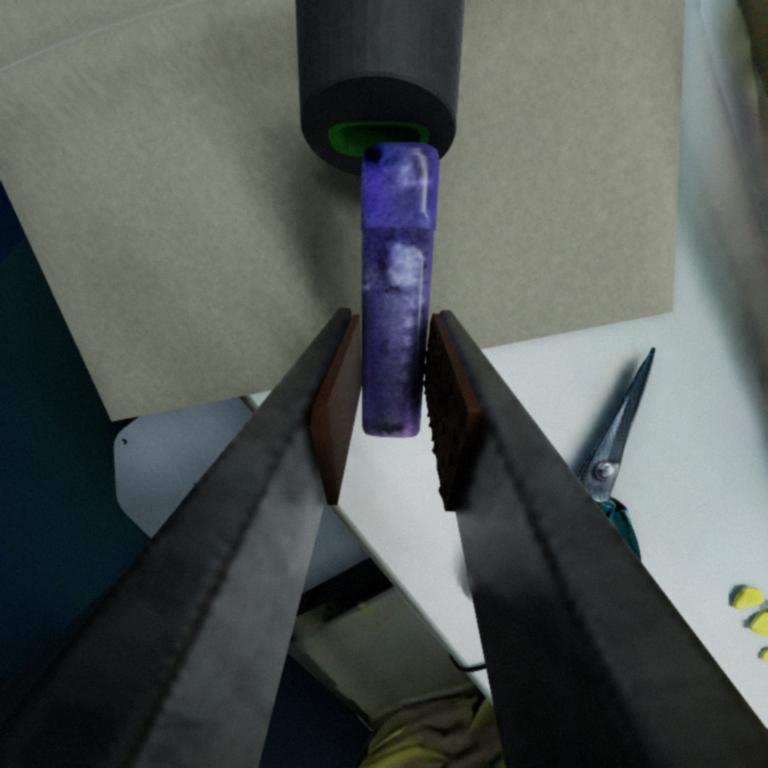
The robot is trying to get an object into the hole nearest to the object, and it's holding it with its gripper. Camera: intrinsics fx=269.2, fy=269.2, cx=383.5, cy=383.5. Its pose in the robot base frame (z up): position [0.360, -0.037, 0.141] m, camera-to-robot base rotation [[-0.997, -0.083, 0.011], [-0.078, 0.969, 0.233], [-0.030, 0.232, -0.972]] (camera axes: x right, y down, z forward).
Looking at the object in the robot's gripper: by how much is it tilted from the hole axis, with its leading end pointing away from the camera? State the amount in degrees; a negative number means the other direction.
-5
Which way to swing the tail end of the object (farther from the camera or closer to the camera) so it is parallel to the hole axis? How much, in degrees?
closer, 5 degrees
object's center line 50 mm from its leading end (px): (394, 339)
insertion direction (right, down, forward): [0.02, -0.97, -0.23]
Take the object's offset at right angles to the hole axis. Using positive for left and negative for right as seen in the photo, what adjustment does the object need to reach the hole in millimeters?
+6 mm
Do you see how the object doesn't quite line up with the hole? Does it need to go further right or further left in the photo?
It needs to go further left.
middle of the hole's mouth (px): (378, 140)
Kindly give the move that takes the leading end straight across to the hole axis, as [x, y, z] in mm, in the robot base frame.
[6.0, 0.3, -1.7]
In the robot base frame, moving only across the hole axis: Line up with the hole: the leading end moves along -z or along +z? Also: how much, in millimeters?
-z, 2 mm
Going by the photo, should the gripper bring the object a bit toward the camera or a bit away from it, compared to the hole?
A bit away from the camera, 2 mm.
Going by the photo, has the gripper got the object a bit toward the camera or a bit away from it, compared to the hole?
A bit toward the camera, 2 mm.
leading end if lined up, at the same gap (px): (378, 154)
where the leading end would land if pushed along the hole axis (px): (401, 136)
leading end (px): (400, 150)
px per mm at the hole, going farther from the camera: 2.4
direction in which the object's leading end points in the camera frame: [0.02, -0.95, -0.32]
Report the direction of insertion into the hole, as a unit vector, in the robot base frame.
[0.06, -1.00, 0.00]
